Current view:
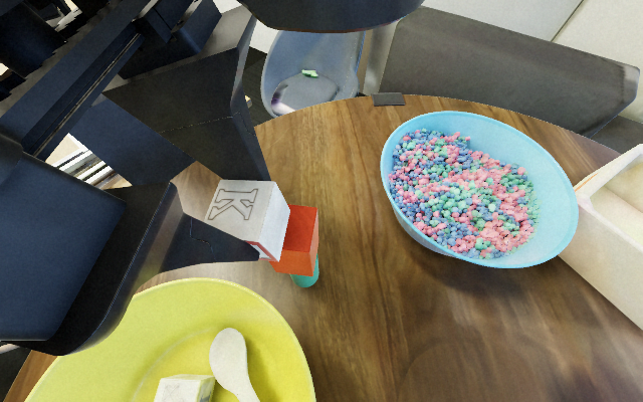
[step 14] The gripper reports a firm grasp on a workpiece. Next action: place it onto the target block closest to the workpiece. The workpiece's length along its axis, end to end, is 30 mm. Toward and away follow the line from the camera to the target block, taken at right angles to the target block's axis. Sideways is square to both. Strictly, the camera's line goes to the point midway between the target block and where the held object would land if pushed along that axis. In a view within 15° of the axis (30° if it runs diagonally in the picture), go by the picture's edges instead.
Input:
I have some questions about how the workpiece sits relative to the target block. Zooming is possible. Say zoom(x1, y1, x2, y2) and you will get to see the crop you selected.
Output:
zoom(160, 130, 380, 350)
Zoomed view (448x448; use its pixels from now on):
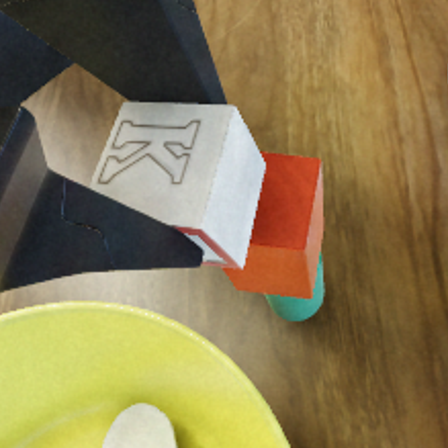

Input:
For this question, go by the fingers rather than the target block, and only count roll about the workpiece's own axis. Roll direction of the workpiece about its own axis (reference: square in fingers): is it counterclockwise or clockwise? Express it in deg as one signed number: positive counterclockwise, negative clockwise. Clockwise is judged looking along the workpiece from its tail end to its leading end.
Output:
-1

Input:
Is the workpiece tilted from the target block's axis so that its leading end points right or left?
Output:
Right

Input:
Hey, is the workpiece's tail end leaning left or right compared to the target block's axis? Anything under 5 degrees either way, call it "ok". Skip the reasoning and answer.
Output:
Left
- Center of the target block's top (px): (263, 195)
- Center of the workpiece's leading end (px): (205, 210)
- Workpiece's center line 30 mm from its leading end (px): (159, 158)
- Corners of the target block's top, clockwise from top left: (225, 144), (322, 157), (305, 252), (198, 237)
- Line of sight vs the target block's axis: 25 degrees
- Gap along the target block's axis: 4.4 mm
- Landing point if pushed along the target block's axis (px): (209, 216)
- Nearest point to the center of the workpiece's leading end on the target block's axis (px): (261, 189)
